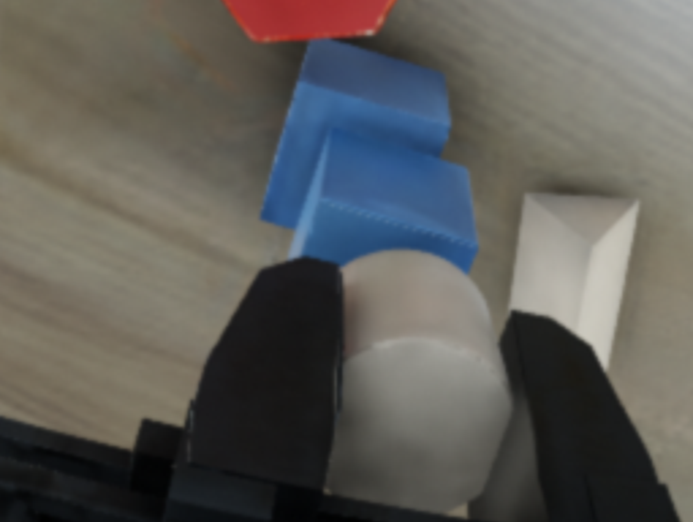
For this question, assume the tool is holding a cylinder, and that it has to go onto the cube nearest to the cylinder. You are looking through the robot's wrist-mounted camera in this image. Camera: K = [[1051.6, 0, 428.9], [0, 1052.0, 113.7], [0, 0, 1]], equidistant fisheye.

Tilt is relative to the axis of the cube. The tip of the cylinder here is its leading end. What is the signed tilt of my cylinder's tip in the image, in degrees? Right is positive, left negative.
-3°

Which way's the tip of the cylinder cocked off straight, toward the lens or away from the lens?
Away

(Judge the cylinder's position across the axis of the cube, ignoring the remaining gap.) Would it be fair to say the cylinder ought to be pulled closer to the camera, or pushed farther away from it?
pulled

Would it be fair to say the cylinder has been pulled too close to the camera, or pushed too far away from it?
pushed

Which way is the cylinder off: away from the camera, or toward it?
away

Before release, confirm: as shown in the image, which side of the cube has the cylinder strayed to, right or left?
Right

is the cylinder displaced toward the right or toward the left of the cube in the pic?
toward the right

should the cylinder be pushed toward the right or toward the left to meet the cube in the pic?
toward the left
